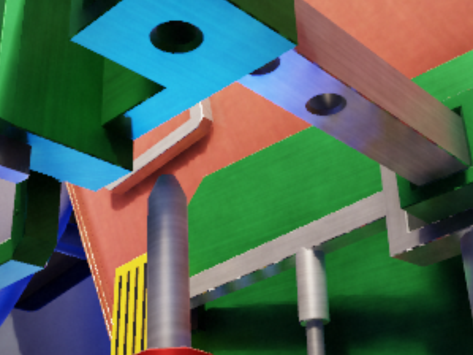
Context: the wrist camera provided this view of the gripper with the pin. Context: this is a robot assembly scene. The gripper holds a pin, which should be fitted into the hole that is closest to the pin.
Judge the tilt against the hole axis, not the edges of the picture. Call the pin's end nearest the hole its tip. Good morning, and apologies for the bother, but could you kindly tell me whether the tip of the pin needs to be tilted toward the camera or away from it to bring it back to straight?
Toward
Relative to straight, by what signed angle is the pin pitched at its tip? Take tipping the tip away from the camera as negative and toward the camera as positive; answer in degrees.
-5°
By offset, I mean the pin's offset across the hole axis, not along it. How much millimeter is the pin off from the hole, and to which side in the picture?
1.6 mm to the left
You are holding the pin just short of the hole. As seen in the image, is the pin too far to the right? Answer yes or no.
No
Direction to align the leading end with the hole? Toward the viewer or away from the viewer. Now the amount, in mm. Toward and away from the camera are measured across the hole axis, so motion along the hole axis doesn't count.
7.7 mm toward
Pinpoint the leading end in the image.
(167, 177)
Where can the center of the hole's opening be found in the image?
(176, 36)
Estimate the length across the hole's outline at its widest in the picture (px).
43
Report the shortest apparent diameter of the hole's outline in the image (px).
26
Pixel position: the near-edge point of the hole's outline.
(176, 22)
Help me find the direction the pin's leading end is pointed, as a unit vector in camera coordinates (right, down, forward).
[-0.08, -0.84, 0.53]
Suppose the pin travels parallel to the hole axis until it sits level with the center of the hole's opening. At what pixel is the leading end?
(166, 64)
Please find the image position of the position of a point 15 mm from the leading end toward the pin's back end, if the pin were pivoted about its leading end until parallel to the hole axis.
(167, 269)
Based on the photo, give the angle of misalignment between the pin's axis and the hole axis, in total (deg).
5
